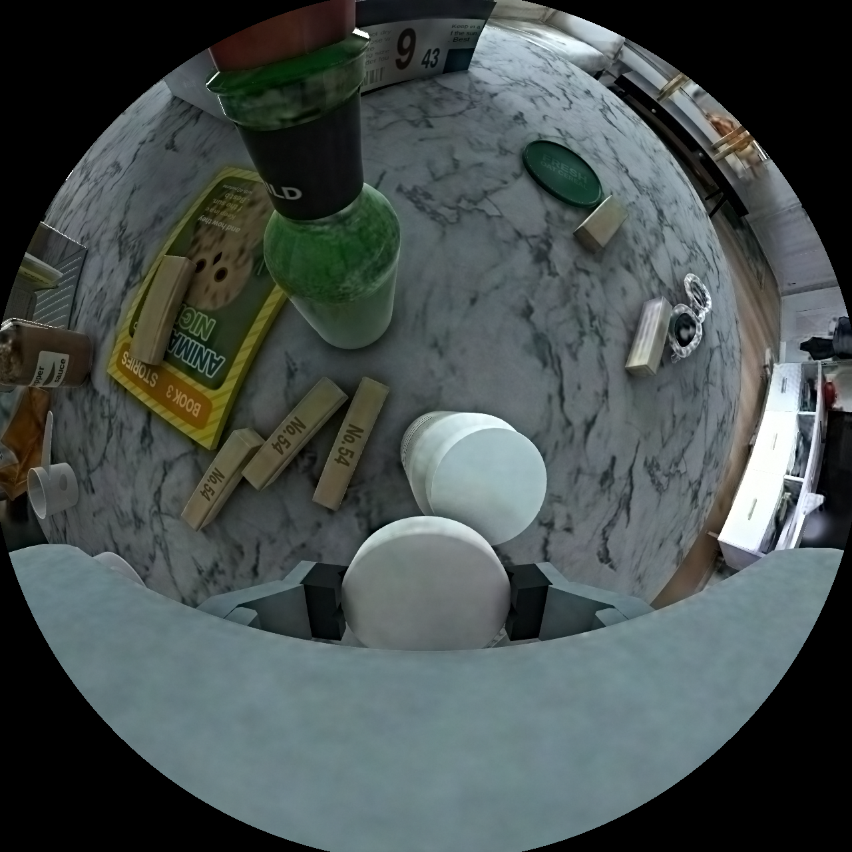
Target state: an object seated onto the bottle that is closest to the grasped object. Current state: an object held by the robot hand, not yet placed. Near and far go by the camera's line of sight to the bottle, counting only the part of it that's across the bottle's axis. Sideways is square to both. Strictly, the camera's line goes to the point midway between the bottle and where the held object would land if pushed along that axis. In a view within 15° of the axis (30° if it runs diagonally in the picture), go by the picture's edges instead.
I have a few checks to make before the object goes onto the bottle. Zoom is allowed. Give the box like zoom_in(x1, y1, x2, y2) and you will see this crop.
zoom_in(170, 360, 630, 820)
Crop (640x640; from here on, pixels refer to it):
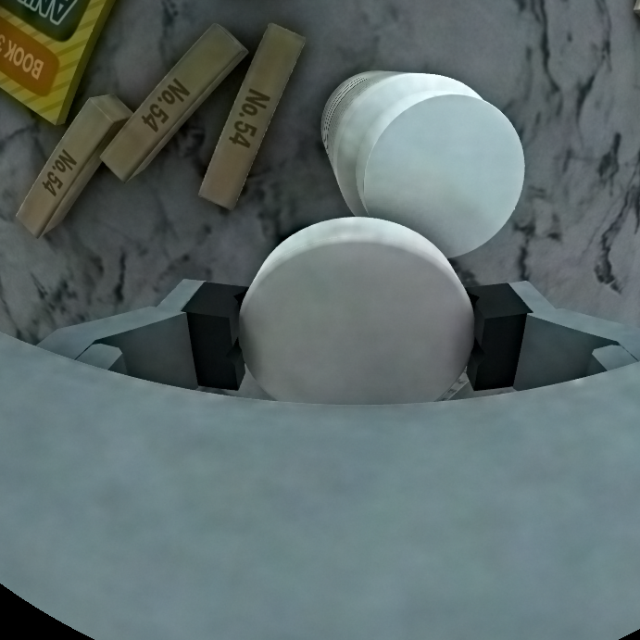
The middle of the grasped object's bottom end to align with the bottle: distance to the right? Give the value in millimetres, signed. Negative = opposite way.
+34.0
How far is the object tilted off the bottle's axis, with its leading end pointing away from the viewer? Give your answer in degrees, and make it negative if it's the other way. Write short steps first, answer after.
Leading end at (356,315)
10 mm back along its center line: (356,339)
If it were straight, that would be at (363,342)
The difference has a component of 5.6 px toward the viewer
At about 3.93 px/mm, that's 5.6 / 3.93 = 1.4 mm
Its back end leans asin(1.4 / 10) = 8° that way, so its leading end points away from the viewer
Answer: +8
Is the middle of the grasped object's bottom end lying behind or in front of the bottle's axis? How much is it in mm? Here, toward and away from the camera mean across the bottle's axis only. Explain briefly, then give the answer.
Leading end at (356,315), bottle at (449,181)
Gap along the axis ≈ 10.2 mm
Pushed straight on, it lands at (350,292)
Its miss has a component of 44.9 px away from the viewer
Scale that way ≈ 3.71 px/mm
Offset = 44.9 / 3.71 = 12.1 mm
Answer: 12.1 mm behind
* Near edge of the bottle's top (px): (409,105)
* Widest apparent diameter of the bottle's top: 174 px
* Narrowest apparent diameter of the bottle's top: 153 px
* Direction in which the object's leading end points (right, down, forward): [0.00, 0.02, 1.00]
